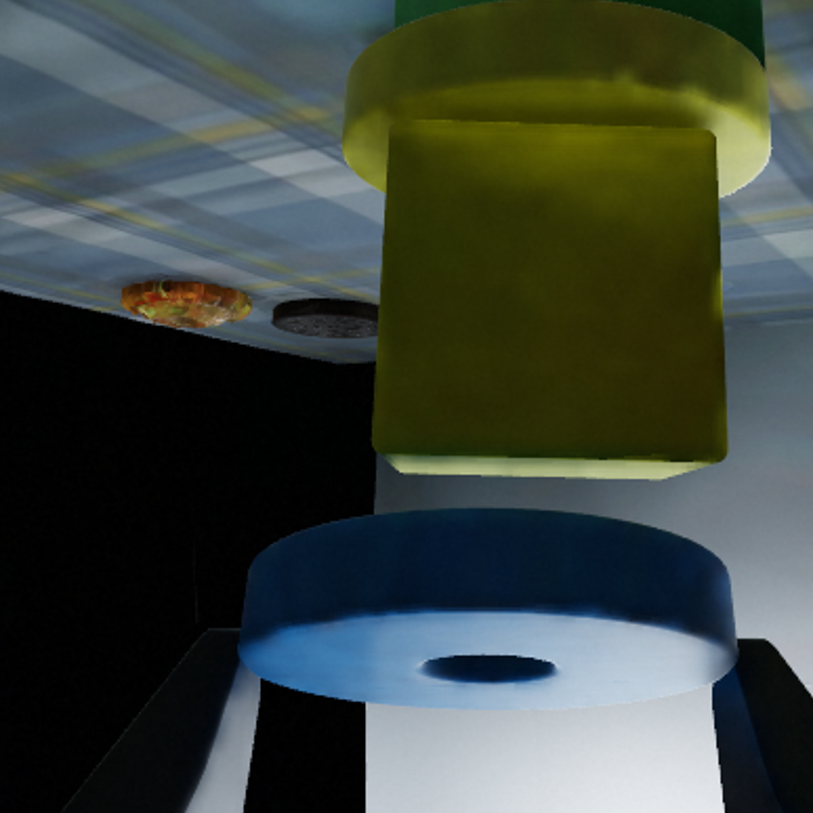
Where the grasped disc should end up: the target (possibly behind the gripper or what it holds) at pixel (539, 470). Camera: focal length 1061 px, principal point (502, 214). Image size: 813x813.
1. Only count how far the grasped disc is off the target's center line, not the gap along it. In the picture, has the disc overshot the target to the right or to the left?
It has overshot to the left.
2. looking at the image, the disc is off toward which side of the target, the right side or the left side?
the left side
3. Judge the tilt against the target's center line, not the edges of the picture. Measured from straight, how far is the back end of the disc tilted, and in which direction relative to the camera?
16°, toward the camera
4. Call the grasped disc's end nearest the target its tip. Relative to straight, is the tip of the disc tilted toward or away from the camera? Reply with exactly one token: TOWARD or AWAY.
AWAY
